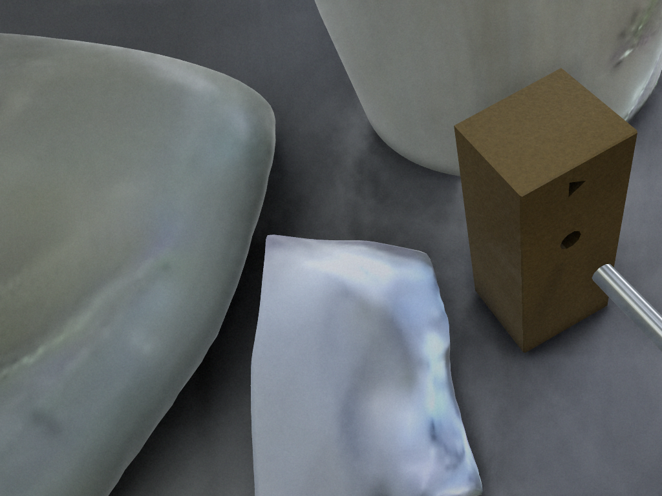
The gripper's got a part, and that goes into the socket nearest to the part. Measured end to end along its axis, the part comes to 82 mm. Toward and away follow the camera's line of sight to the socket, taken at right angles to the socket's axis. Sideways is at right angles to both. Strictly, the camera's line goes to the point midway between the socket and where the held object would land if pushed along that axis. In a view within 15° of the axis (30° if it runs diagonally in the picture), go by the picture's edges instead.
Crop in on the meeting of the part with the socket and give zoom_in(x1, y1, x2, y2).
zoom_in(492, 180, 662, 350)
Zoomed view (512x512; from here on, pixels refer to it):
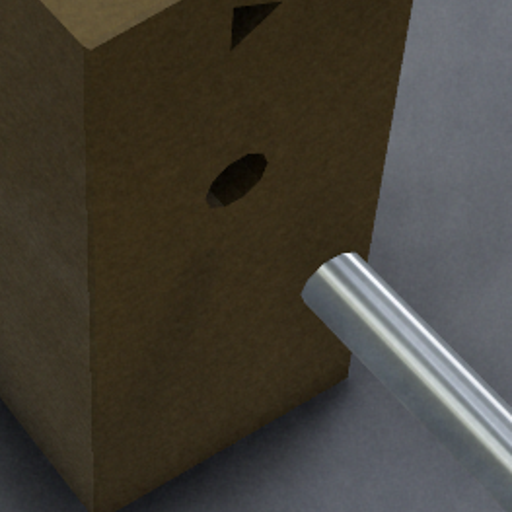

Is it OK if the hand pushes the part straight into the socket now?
Yes. It's lined up and straight, so slide it straight in.
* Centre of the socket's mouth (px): (236, 180)
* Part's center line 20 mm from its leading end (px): (503, 454)
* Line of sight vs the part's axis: 67°
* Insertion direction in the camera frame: [-0.43, -0.68, 0.60]
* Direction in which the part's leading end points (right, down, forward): [-0.43, -0.66, 0.62]
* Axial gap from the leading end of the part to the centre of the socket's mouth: 12 mm
